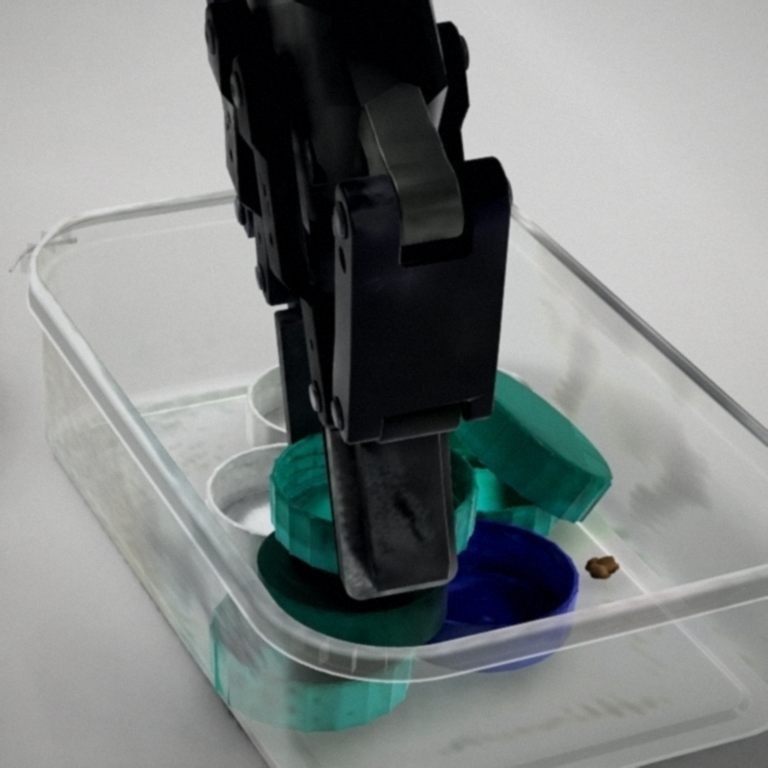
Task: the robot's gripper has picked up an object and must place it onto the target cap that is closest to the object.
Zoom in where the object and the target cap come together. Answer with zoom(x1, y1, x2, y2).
zoom(110, 358, 520, 768)
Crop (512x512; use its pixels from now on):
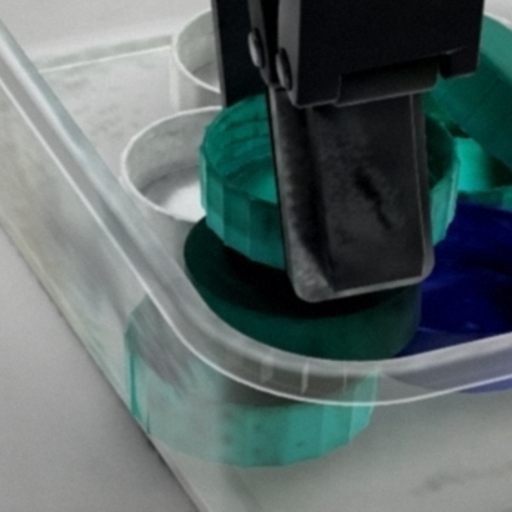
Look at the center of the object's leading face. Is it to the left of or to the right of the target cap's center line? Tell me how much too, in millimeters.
3.5 mm right
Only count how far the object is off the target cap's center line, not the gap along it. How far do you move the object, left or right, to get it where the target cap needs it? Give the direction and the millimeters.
3.5 mm left
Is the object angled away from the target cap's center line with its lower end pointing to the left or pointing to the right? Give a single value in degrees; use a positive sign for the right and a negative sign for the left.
-0.2
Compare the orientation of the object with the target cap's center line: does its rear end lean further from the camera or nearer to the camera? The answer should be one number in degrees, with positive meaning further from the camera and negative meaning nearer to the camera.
0.7
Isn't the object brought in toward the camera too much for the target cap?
No
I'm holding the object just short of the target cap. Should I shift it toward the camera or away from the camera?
I should shift it toward the camera.
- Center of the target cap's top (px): (303, 251)
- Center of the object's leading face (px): (327, 213)
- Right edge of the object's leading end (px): (453, 219)
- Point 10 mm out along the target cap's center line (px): (305, 197)
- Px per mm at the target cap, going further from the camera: 3.5
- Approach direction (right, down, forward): [-0.04, 0.88, 0.48]
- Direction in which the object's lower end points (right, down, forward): [-0.05, 0.88, 0.47]
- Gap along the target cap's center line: 4.1 mm
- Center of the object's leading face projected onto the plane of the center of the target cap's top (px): (326, 235)
